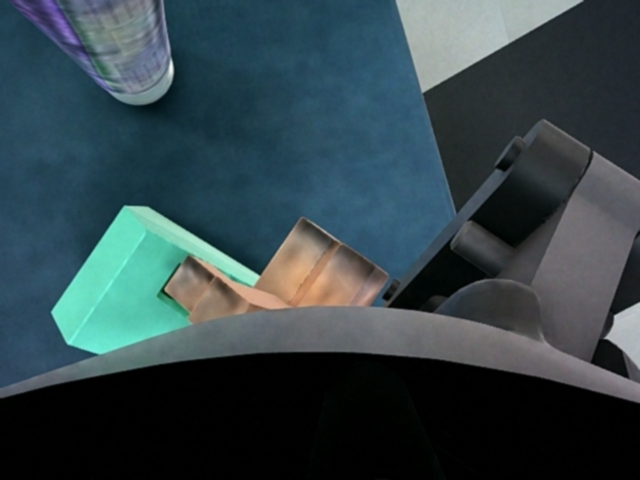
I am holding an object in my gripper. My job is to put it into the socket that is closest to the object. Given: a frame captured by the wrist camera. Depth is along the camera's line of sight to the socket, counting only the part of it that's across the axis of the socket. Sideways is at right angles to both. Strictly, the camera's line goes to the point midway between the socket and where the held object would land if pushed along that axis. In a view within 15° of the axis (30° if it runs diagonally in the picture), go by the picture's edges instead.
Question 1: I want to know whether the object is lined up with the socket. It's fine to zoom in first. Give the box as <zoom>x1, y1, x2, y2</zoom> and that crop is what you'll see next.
<zoom>60, 160, 280, 380</zoom>
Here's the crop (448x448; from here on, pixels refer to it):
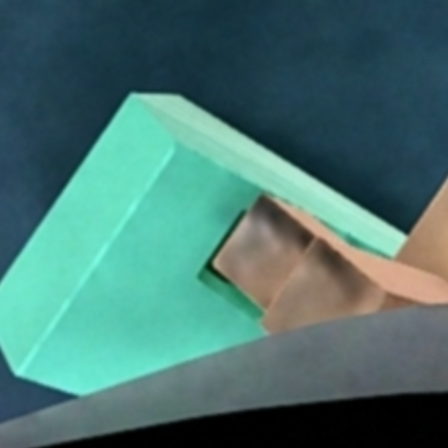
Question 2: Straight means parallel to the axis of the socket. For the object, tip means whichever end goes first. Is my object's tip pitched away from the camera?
No.
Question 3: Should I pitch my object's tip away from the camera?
Yes.
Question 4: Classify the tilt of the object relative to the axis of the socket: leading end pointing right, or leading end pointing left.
Left
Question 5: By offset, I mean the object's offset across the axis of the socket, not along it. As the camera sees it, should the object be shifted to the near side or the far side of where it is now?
the far side
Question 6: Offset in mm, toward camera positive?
10.7 mm
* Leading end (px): (282, 253)
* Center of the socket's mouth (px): (278, 280)
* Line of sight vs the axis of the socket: 38°
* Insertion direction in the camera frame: [-0.57, -0.39, 0.72]
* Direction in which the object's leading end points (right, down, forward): [-0.72, -0.49, 0.50]
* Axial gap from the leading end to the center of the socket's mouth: 9.1 mm
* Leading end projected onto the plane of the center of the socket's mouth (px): (259, 229)
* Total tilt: 17°
